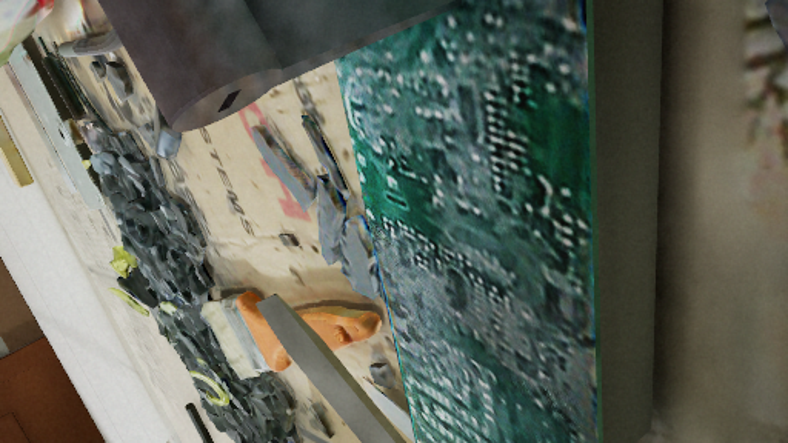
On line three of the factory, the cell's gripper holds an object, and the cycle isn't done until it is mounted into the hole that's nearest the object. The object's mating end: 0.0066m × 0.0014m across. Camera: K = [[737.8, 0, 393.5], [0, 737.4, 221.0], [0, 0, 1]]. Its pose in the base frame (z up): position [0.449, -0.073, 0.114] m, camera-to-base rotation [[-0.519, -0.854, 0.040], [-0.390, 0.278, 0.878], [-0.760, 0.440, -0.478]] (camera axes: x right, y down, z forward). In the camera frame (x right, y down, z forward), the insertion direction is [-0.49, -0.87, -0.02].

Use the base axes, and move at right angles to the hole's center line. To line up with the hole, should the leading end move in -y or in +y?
+y
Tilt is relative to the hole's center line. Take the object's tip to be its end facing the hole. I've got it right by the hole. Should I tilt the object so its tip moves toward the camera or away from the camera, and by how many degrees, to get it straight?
Tip away from the camera, 8°
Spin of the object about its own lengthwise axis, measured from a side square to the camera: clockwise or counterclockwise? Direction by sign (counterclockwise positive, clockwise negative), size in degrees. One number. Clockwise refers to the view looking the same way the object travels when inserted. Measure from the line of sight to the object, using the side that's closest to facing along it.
-32
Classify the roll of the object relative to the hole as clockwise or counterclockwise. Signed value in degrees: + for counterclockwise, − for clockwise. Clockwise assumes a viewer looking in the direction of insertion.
-16
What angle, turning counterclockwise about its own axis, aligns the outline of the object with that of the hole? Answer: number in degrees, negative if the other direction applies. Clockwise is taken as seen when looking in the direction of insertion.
16
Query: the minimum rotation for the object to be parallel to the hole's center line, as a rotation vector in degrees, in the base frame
[1, 11, 4]
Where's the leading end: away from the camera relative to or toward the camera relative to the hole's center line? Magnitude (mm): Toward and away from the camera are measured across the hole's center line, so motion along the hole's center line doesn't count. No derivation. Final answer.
toward, 6 mm
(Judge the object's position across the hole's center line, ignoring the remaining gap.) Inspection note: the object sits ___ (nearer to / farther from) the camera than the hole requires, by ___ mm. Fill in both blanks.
Nearer to, 6 mm
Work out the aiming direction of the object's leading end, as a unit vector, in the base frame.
[0.97, -0.14, 0.19]
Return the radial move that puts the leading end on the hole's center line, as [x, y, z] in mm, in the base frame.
[0.2, 2.5, -10.3]
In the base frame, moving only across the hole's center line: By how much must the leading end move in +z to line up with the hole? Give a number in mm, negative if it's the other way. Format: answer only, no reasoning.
-10
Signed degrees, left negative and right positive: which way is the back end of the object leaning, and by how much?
+9°
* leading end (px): [265, 298]
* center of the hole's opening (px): [228, 101]
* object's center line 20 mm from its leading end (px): [357, 410]
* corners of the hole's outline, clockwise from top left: [228, 94], [241, 88], [229, 107], [216, 113]
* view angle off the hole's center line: 77 degrees
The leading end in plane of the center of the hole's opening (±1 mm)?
no
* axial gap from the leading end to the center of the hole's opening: 27 mm
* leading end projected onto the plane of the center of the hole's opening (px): [165, 122]
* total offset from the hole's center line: 11 mm
